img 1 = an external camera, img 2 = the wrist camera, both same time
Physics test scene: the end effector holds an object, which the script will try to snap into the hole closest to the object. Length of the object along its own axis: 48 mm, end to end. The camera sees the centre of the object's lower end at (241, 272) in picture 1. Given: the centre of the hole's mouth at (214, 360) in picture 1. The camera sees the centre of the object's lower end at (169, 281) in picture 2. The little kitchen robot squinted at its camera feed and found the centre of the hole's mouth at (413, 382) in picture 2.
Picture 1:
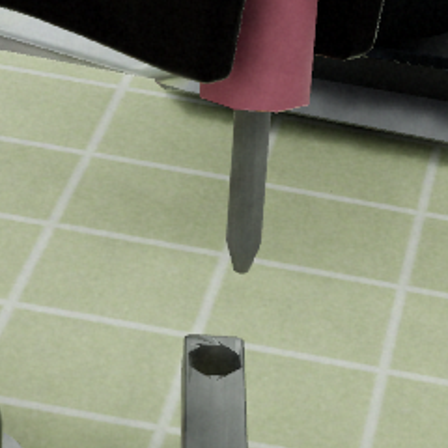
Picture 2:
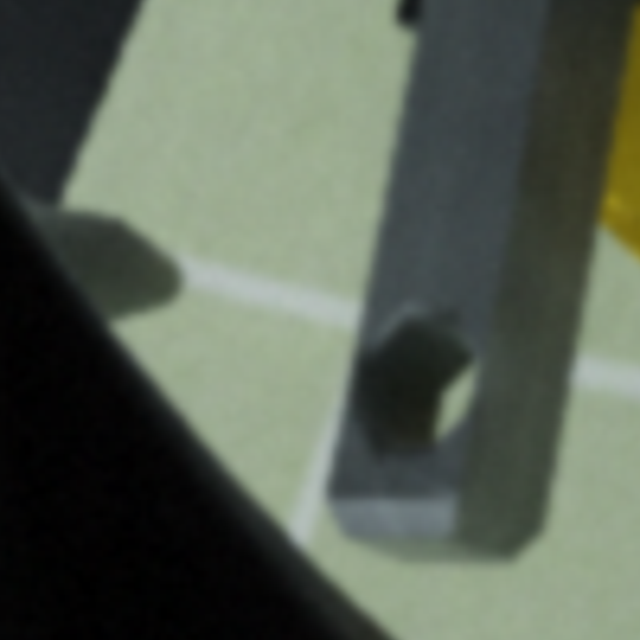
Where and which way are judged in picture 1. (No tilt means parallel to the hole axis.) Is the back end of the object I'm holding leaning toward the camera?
No.

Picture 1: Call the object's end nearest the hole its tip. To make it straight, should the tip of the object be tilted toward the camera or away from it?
The tip should be tilted 12° away from the camera.

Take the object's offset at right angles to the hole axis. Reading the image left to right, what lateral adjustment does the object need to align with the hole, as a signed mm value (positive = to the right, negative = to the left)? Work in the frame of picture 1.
-3 mm

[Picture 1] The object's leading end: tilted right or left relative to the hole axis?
right

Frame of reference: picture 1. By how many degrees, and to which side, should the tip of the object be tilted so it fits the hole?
2° to the left
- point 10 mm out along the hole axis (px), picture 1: (220, 303)
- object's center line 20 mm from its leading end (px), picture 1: (250, 137)
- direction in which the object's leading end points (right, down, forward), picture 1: [-0.09, 0.91, 0.40]
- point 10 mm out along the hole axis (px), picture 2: (286, 322)
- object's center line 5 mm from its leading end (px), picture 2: (98, 270)
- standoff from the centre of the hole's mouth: 16 mm
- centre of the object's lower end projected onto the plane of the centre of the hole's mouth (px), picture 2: (374, 378)
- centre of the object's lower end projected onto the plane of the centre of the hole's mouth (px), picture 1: (231, 362)
